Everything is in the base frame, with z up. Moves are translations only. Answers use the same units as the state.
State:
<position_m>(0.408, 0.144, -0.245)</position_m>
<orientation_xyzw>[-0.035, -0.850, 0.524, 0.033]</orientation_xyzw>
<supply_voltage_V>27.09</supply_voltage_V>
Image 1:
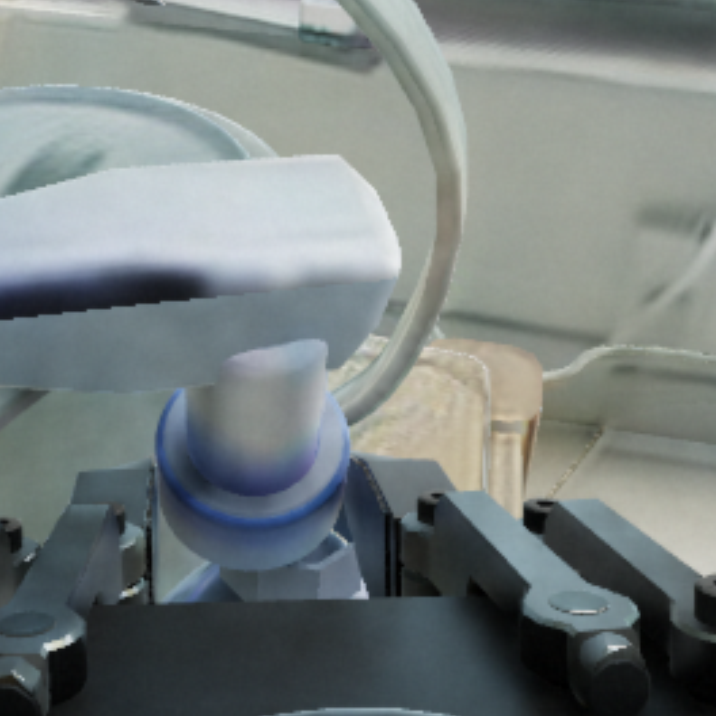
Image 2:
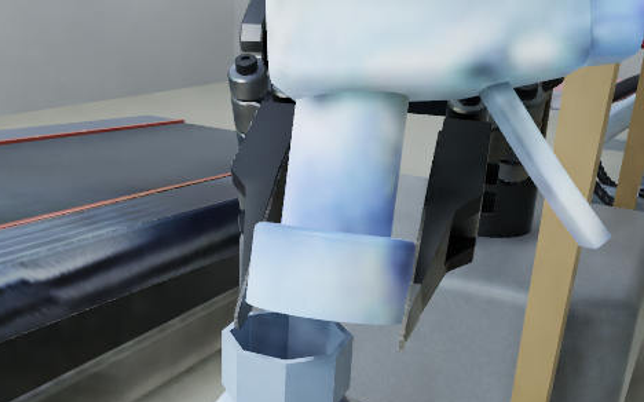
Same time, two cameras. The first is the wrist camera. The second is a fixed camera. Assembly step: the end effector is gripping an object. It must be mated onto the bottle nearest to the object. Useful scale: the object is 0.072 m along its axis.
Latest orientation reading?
[-0.035, -0.850, 0.524, 0.033]
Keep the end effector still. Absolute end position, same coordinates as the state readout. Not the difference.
(0.408, 0.144, -0.245)
